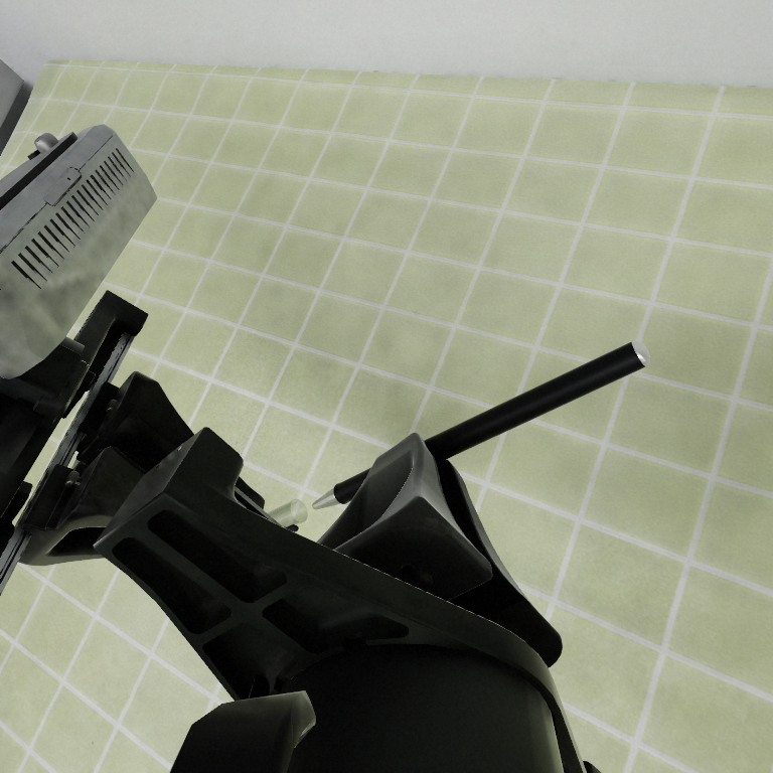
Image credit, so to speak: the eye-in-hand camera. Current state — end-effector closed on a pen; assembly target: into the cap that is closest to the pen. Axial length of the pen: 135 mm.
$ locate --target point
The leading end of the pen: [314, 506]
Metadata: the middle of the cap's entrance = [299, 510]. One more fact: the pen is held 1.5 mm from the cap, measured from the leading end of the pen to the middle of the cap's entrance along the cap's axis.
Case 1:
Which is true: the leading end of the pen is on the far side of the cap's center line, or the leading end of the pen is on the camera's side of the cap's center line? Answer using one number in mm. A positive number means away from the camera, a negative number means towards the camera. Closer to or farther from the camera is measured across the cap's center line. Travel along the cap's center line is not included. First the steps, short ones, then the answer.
Leading end at [314, 506], cap at [299, 510]
Gap along the axis ≈ 1.5 mm
Pushed straight in, it lands at [312, 507]
Its miss has a component of 13.3 px away from the camera
Scale that way ≈ 1.65 px/mm
Offset = 13.3 / 1.65 = 8.1 mm
So: 8.1
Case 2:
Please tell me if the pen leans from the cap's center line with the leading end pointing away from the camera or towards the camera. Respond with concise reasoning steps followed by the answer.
If it were straight, the pen would be seen about 51° from end-on
It's seen about 46° from end-on
Its tail end leans 51 - 46 = 5° towards the camera, so its leading end points away from the camera
So: Away
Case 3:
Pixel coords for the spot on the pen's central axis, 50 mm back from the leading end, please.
[408, 462]
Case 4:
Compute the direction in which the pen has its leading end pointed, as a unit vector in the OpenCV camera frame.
[-0.74, 0.43, 0.52]
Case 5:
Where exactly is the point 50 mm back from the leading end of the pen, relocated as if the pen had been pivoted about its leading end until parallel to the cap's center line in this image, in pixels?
[414, 460]
